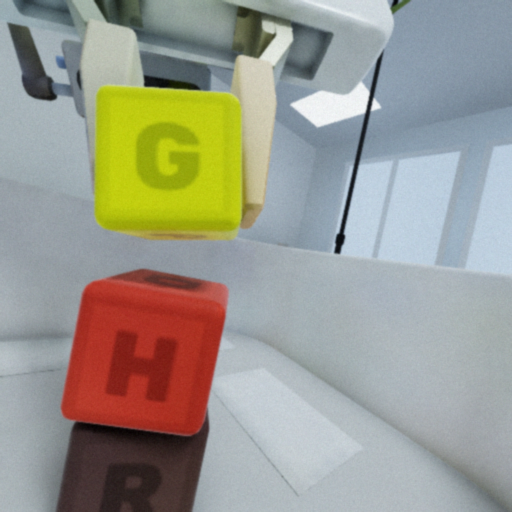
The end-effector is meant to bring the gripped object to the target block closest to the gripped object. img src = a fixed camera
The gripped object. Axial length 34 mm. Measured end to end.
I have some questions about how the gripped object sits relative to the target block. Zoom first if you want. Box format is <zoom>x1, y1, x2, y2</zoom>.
<zoom>0, 70, 310, 380</zoom>
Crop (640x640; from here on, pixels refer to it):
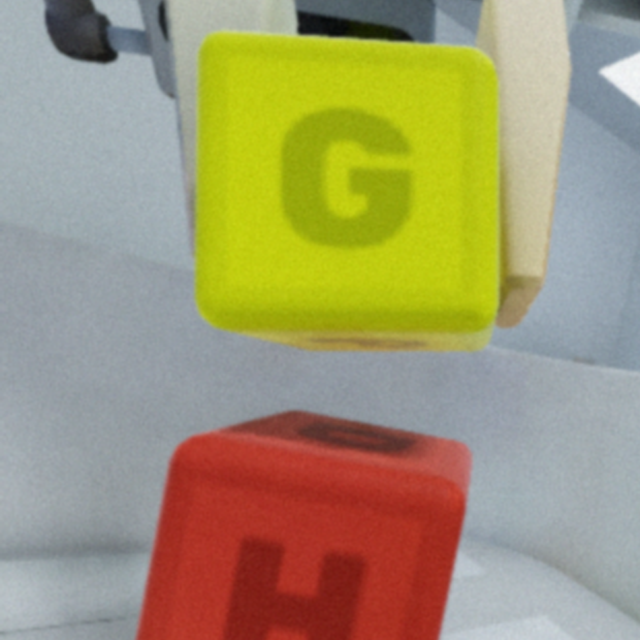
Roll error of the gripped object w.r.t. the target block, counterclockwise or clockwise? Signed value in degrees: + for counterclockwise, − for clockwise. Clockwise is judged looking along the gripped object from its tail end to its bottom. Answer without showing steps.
+1
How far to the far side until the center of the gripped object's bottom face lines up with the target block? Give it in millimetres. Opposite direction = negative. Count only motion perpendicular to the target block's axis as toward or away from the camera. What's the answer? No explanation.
-0.1
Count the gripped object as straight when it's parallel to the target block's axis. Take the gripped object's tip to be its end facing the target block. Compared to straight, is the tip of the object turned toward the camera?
Yes
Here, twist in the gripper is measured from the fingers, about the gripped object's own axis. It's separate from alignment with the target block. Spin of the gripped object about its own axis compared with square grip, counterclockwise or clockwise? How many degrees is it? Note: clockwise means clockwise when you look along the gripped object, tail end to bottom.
10° clockwise
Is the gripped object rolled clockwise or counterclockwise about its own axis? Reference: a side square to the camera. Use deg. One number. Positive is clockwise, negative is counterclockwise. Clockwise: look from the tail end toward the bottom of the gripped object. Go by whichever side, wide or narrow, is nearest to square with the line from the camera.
+11
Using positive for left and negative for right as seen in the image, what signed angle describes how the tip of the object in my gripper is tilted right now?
-11°
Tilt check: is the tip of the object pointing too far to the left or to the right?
right
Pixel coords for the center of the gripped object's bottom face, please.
[376, 344]
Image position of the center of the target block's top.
[358, 437]
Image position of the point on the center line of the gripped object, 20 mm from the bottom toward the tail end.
[376, 206]
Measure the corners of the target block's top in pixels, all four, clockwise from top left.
[175, 432], [289, 405], [471, 441], [462, 485]
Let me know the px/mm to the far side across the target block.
1.3
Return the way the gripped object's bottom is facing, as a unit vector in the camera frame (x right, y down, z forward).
[0.00, 1.00, -0.01]
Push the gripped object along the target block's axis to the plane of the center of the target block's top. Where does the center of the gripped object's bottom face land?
[357, 437]
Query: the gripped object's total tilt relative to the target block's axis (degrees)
12
